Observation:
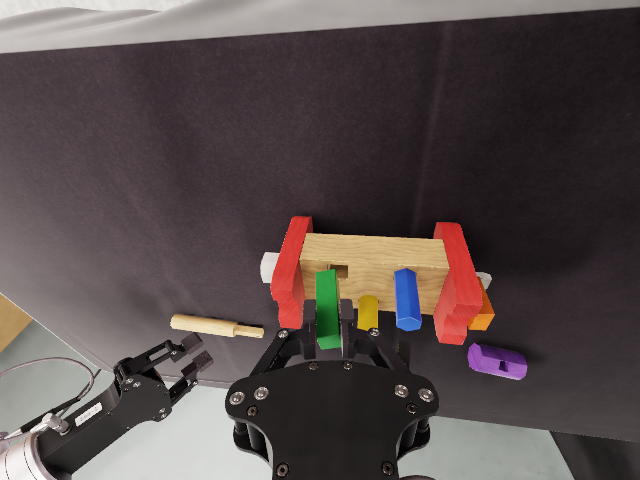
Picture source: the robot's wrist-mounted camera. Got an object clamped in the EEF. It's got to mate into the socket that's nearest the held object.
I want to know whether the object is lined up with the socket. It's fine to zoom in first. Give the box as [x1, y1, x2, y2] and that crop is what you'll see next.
[270, 240, 380, 350]
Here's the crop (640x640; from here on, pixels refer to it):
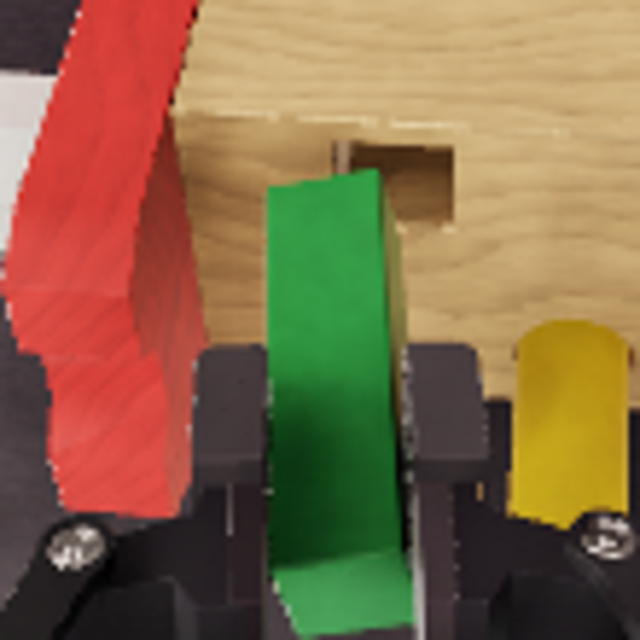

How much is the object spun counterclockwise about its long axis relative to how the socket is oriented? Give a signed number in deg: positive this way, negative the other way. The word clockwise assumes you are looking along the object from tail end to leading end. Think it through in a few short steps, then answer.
Across its leading end, its midline runs from [277, 219] to [390, 201]
Matched to the socket, that would run from [276, 213] to [392, 207]
So it's rolled about 10° counterclockwise
Final answer: 10

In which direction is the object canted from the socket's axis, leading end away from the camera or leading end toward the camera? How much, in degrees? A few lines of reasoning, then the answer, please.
If it were straight, the object would be seen about 50° from end-on
It's seen about 49° from end-on
Its tail end leans 50 - 49 = 1° toward the camera, so its leading end points away from the camera
Final answer: 1° away

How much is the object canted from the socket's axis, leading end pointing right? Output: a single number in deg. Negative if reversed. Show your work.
Leading end at [333, 210]
50 mm back along its center line: [348, 565]
If it were straight, that would be at [276, 563]
The difference has a component of 71.8 px right
At about 9.31 px/mm, that's 71.8 / 9.31 = 7.7 mm
Its tail end leans asin(7.7 / 50) = 9° that way, so its leading end points left
Final answer: -9
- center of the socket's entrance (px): [394, 185]
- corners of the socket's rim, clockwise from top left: [333, 142], [453, 149], [453, 228], [338, 220]
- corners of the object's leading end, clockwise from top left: [263, 182], [379, 162], [401, 237], [290, 255]
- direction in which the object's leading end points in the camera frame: [-0.01, -0.67, 0.74]
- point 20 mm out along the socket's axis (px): [378, 307]
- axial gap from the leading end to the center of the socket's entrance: 6.4 mm
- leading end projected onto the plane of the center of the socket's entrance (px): [340, 173]
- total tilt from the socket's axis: 9°
